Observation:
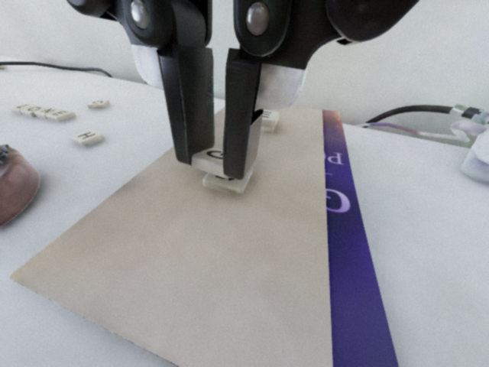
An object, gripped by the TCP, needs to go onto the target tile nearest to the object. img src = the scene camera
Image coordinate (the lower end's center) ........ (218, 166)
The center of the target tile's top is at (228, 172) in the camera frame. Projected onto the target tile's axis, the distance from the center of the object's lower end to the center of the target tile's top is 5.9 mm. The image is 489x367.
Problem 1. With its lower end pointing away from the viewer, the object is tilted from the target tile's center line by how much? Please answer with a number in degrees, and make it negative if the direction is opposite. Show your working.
If it were straight, the object would be seen about 54° from end-on
It's seen about 70° from end-on
Its back end leans 70 - 54 = 16° away from the viewer, so its lower end points toward the viewer
Answer: -16
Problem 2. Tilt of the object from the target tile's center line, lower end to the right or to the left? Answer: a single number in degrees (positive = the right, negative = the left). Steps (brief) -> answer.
Lower end at (218, 166)
10 mm back along its center line: (220, 143)
If it were straight, that would be at (216, 146)
The difference has a component of 4.0 px to the right
At about 2.45 px/mm, that's 4.0 / 2.45 = 1.6 mm
Its back end leans asin(1.6 / 10) = 9° that way, so its lower end points to the left
Answer: -9
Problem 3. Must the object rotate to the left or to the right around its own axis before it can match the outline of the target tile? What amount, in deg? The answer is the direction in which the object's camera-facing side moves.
Right, 8 degrees
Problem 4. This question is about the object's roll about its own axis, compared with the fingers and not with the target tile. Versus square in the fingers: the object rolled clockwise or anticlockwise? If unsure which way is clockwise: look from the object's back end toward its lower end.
Clockwise
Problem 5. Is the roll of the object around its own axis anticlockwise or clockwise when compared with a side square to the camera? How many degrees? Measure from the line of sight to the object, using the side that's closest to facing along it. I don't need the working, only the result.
Clockwise, 31 degrees
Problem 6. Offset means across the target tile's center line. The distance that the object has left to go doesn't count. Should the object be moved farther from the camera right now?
Yes
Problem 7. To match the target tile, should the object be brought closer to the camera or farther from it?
Farther
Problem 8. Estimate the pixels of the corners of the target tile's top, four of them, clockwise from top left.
(219, 157), (253, 165), (241, 190), (200, 179)
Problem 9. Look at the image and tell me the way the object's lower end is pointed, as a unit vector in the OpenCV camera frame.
[-0.17, 0.90, 0.41]
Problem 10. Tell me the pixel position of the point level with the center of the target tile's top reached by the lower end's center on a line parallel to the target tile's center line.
(219, 176)
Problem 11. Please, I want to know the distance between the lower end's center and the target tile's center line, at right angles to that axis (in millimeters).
5.4 mm
